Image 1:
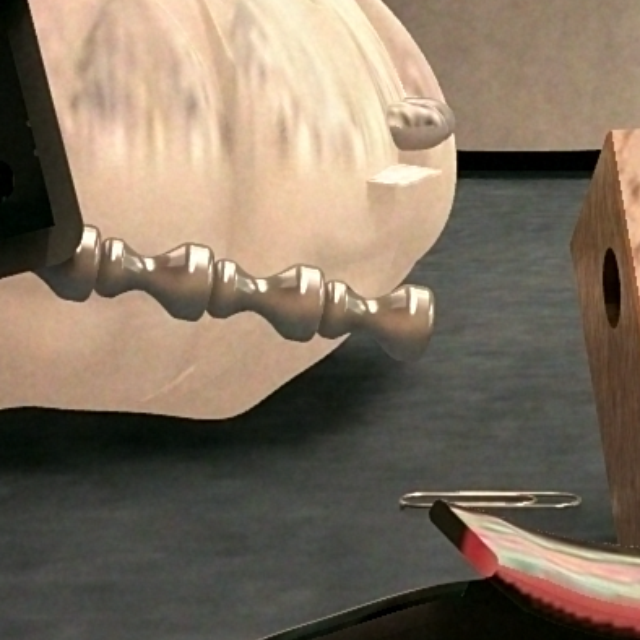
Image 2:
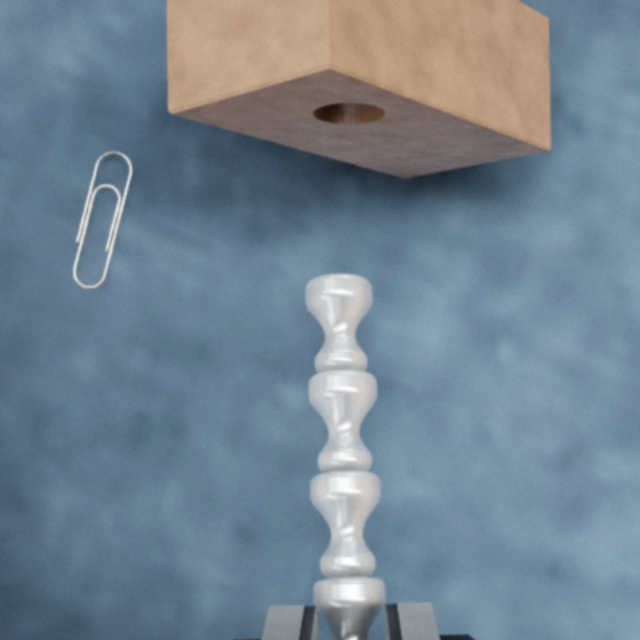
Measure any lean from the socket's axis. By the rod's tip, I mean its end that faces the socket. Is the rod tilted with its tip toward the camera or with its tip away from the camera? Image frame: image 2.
It's tilted 14° with its tip away from the camera.
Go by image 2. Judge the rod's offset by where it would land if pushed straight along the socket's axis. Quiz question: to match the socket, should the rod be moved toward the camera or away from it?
Toward it
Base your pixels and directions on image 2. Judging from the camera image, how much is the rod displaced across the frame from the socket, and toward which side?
2.1 mm toward the left
